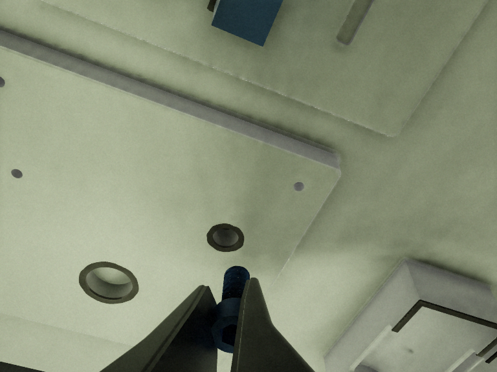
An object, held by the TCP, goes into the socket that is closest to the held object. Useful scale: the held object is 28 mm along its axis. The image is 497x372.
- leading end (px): [236, 275]
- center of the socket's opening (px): [225, 238]
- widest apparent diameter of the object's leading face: 26 px
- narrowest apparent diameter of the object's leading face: 22 px
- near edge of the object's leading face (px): [237, 264]
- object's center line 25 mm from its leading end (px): [233, 327]
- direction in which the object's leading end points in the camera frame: [0.01, -0.38, 0.92]
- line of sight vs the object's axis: 34 degrees
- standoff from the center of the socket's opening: 12.2 mm
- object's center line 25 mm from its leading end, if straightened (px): [233, 341]
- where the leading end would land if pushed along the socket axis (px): [238, 250]

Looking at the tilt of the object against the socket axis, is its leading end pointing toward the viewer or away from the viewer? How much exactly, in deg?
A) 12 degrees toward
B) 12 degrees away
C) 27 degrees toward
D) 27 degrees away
B

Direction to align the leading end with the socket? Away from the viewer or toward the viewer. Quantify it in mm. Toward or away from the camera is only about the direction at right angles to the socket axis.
toward, 5.0 mm

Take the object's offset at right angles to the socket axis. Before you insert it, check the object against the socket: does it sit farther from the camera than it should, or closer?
Farther
